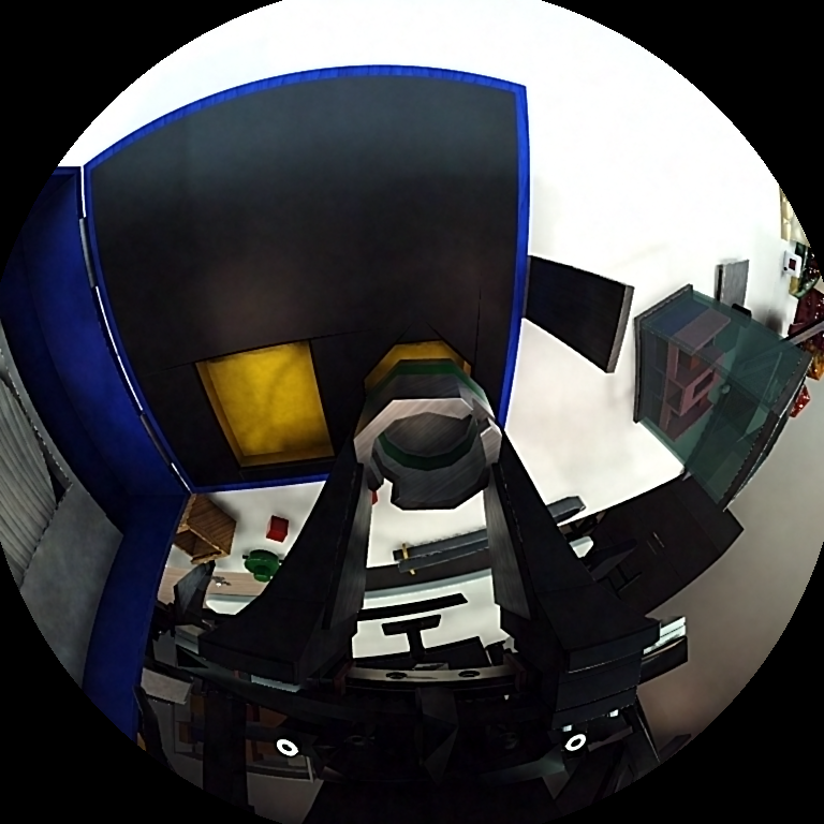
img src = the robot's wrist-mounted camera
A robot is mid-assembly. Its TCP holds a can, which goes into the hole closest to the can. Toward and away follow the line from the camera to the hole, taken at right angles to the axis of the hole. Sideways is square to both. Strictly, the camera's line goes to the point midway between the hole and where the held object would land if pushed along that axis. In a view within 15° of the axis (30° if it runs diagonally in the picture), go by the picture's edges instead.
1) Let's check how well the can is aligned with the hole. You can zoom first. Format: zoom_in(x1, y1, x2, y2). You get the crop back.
zoom_in(320, 300, 510, 490)
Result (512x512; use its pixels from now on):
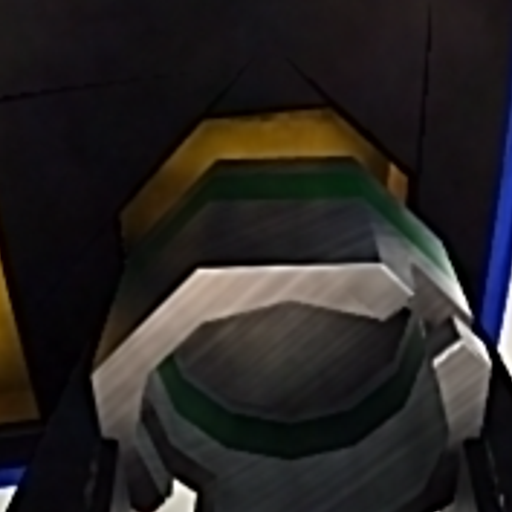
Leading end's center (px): (287, 299)
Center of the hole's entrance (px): (270, 252)
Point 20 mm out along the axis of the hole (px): (304, 331)
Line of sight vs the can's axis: 29.8°
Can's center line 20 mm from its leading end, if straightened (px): (326, 393)
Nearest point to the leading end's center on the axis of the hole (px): (289, 296)
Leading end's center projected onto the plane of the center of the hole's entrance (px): (269, 255)
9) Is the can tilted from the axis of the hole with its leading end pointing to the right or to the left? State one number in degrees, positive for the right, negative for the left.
10.1
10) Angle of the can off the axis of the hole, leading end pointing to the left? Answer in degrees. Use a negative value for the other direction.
-10.1
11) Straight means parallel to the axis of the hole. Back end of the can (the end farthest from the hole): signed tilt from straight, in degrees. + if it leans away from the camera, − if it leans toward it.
-9.1°
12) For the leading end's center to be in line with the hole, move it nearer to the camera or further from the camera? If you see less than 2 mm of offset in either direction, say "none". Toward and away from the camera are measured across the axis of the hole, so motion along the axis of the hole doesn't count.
none
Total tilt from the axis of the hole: 13.6°
